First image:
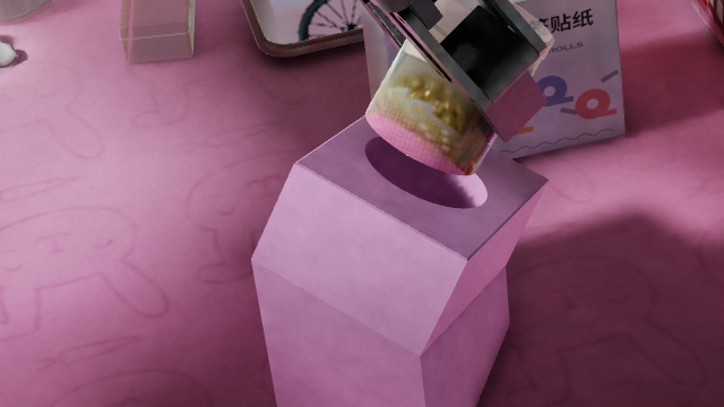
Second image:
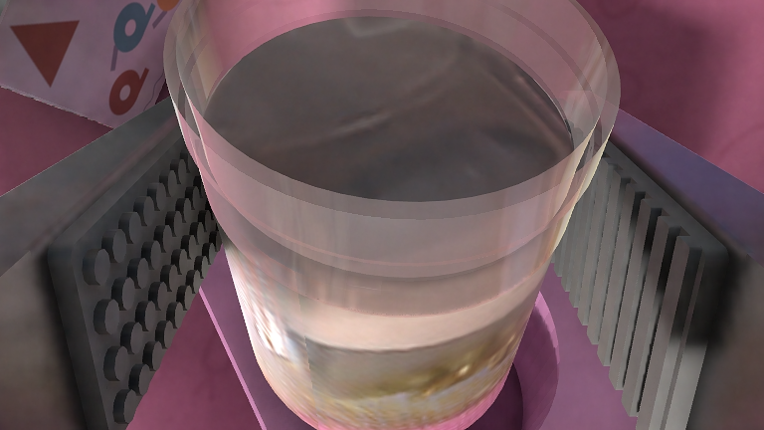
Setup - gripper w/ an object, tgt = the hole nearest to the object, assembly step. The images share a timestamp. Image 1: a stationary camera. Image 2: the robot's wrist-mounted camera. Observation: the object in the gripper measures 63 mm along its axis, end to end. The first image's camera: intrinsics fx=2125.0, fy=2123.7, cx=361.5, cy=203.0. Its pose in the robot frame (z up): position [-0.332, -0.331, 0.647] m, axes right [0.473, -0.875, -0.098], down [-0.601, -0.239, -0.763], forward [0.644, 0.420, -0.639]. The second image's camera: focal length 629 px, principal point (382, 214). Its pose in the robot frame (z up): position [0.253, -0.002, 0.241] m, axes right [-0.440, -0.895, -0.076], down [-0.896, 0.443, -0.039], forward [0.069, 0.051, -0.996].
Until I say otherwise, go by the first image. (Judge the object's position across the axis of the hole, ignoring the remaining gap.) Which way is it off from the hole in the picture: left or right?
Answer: Left
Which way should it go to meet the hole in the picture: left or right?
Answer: Right
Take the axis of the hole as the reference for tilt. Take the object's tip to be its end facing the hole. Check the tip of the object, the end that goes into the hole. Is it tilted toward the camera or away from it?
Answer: Toward the camera
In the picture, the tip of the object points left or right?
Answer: left
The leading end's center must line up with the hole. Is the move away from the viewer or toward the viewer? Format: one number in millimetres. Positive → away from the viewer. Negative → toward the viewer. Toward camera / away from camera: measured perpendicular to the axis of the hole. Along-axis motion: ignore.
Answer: -6
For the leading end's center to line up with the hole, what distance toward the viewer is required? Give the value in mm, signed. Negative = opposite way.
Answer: +6
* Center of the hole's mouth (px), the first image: (426, 171)
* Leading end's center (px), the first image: (420, 142)
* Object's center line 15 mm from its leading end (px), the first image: (438, 111)
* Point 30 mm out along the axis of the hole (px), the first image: (457, 107)
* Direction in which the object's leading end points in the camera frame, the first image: [-0.47, 0.83, 0.31]
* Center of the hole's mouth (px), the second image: (426, 330)
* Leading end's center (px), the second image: (380, 312)
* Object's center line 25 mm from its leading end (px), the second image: (382, 232)
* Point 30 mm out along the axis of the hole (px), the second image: (440, 257)
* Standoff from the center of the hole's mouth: 7 mm
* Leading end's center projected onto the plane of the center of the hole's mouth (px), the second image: (379, 328)
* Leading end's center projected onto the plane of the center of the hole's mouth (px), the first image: (412, 158)
